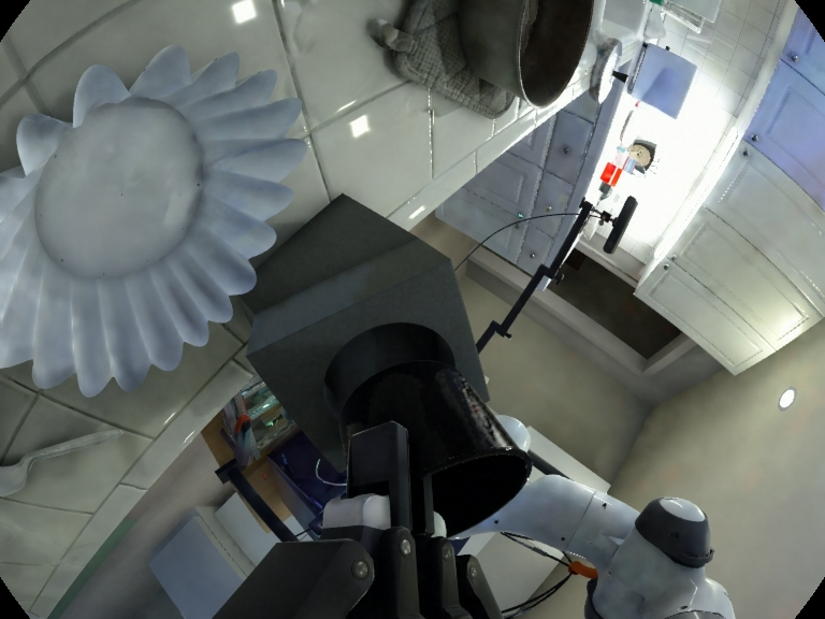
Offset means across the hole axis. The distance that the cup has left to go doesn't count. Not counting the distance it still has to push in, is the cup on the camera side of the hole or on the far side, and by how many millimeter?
On the far side, 8 mm.
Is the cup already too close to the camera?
No
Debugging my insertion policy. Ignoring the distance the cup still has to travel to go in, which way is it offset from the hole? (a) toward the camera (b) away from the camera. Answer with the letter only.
b
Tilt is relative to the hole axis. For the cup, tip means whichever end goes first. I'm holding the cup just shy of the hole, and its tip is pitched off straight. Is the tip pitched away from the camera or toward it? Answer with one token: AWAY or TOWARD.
TOWARD
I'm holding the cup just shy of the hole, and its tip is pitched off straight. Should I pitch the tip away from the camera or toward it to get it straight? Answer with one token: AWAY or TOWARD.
AWAY
